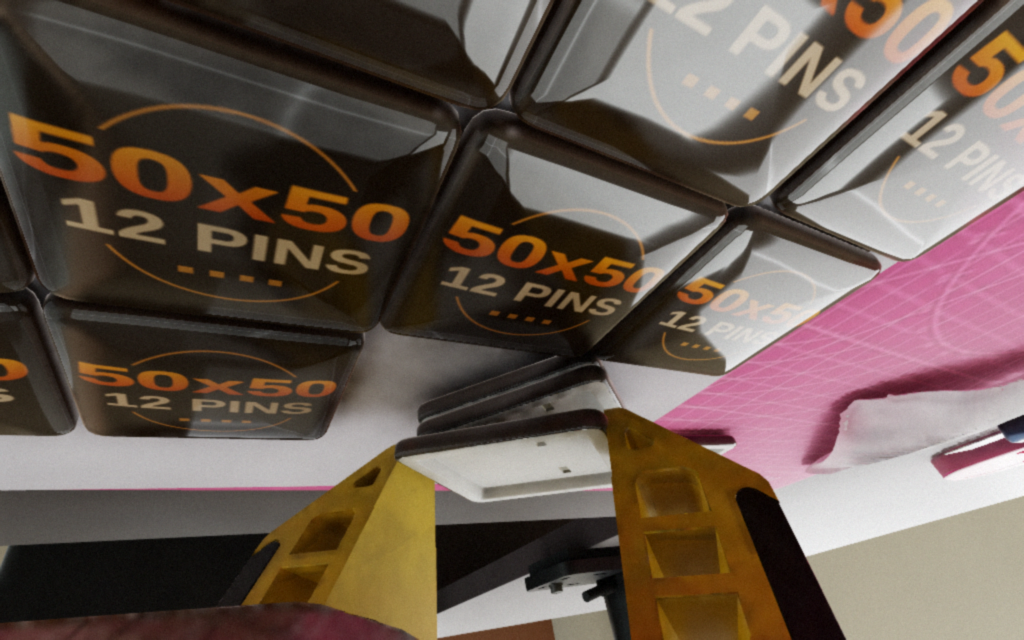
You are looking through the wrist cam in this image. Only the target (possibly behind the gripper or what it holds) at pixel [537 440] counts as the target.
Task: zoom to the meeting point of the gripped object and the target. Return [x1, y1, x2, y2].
[270, 110, 800, 640]
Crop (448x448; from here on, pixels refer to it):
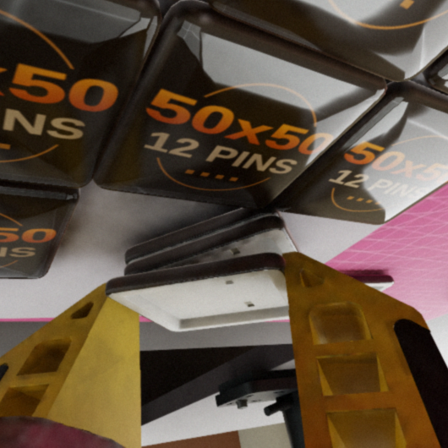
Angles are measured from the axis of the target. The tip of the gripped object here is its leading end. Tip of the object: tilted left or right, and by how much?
Right by 8°
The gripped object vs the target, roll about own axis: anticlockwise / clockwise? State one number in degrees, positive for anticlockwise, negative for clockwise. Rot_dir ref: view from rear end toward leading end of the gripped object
-2
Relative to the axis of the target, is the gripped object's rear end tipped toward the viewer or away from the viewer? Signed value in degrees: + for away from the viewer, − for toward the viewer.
+1
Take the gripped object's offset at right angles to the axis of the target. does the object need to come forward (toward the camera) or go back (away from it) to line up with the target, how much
back, 5.8 mm
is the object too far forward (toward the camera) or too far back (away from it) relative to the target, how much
too far forward, 5.8 mm
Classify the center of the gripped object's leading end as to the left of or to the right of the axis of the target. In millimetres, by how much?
Left, 4.0 mm
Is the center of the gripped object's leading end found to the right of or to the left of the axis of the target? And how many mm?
Left, 4.0 mm
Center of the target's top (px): (226, 279)
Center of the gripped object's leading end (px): (215, 286)
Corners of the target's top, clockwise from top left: (117, 279), (284, 224), (313, 278), (186, 316)
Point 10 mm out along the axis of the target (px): (232, 309)
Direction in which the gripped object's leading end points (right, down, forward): [-0.03, -0.84, 0.55]
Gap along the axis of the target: 3.7 mm
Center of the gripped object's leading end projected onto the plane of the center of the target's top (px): (212, 275)
